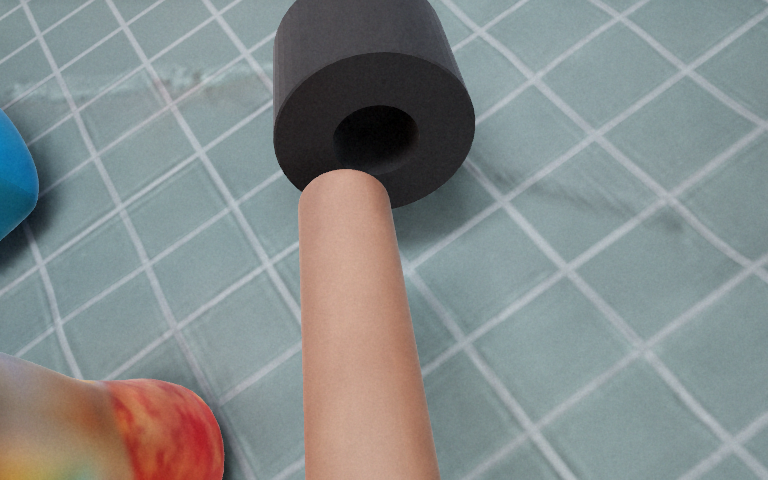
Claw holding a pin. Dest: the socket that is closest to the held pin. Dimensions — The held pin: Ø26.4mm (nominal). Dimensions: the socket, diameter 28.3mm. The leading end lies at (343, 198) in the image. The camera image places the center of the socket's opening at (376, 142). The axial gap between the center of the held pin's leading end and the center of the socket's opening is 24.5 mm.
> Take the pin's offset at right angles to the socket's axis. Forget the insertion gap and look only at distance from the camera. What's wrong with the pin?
Too close to the camera.
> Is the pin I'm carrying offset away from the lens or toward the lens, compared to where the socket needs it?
It's offset toward the lens.
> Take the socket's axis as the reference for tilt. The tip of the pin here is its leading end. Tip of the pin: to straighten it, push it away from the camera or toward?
Toward
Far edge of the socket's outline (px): (380, 174)
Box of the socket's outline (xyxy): [332, 105, 419, 174]
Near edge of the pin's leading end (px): (337, 166)
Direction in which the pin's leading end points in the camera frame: [-0.12, -0.73, 0.68]
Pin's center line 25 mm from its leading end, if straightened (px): (351, 265)
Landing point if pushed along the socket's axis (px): (337, 145)
